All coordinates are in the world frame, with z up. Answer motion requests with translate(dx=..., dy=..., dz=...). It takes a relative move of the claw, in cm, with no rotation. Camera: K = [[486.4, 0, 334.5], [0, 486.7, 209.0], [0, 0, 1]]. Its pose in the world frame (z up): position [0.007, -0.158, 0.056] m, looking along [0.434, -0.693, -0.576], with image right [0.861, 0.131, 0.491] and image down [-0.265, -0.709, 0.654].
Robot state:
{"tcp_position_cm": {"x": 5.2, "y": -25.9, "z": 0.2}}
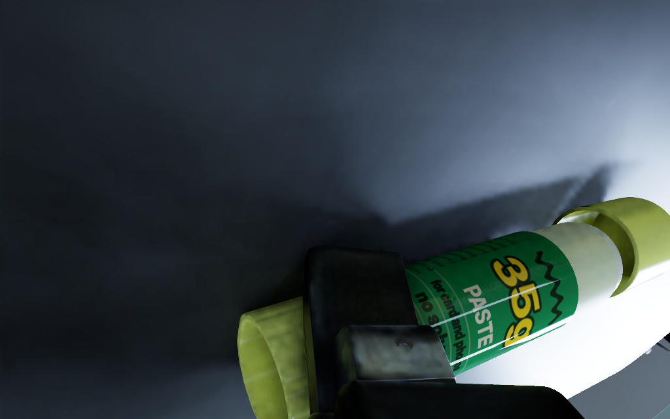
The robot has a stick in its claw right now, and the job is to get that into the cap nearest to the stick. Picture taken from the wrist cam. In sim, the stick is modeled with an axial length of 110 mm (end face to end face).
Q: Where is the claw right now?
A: {"x": 5.2, "y": -25.9, "z": 0.2}
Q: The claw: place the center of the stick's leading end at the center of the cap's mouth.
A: translate(dx=0.4, dy=0.0, dz=-0.2)
